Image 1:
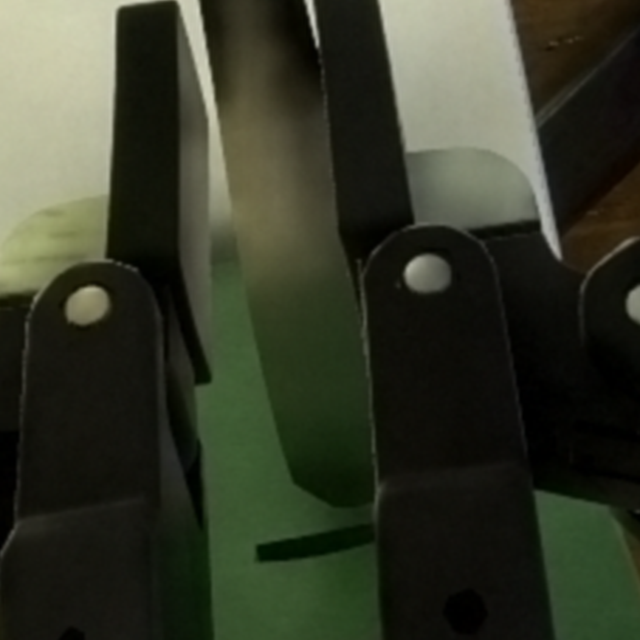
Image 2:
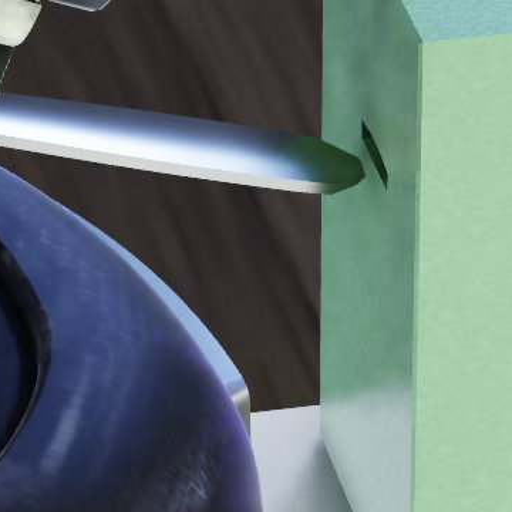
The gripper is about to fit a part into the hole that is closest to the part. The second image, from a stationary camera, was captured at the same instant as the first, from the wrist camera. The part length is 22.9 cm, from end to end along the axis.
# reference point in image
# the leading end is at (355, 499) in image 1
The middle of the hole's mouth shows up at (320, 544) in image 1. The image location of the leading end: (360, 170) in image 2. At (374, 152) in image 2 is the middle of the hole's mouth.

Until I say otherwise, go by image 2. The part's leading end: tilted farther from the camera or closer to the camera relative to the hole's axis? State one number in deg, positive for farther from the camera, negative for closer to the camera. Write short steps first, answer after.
If it were straight, the part would be seen about 79° from end-on
It's seen about 73° from end-on
Its rear end leans 79 - 73 = 6° closer to the camera, so its leading end points farther from the camera
So: +6

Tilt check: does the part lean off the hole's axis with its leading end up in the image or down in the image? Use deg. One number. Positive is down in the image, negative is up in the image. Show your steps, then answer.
Leading end at (360, 170)
50 mm back along its center line: (62, 126)
If it were straight, that would be at (55, 201)
The difference has a component of 73.8 px up in the image
At about 6.29 px/mm, that's 73.8 / 6.29 = 11.7 mm
Its rear end leans asin(11.7 / 50) = 14° that way, so its leading end points down in the image
So: +14

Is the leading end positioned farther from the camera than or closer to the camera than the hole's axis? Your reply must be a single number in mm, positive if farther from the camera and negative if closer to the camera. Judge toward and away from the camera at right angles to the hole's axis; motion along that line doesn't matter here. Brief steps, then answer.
Image 2: leading end at (360, 170), hole at (374, 152)
Image 1: leading end at (355, 499), hole at (320, 544)
Let g be the gap along the axis, d the offset away from image 2's camera, and s the offset downward in image 2
s ≈ 2.5 mm
In image 2 it looks 2.5 mm out along the axis: 0.98 g + 0.2 d = 2.5
In image 1 it looks 6.1 mm across the axis (right is positive): 0.91 d - 0.42 s = 6.1
Solving: g = 0.9 mm, d = 7.9 mm
So: +7.9

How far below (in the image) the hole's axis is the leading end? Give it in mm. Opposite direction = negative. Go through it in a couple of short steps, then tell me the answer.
Leading end at (360, 170), hole at (374, 152)
Gap along the axis ≈ 1.0 mm
Pushed straight in, it lands at (366, 169)
Its miss has a component of 15.8 px down in the image
Scale that way ≈ 6.23 px/mm
Offset = 15.8 / 6.23 = 2.5 mm
So: +2.5

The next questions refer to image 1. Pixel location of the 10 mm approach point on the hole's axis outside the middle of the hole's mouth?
(305, 478)

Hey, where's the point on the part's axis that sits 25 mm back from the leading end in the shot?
(328, 370)

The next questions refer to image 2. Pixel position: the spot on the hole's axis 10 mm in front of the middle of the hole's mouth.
(313, 159)

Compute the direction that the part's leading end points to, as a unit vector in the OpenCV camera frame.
[0.96, 0.13, 0.26]

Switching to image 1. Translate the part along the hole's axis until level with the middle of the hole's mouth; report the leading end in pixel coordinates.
(356, 505)
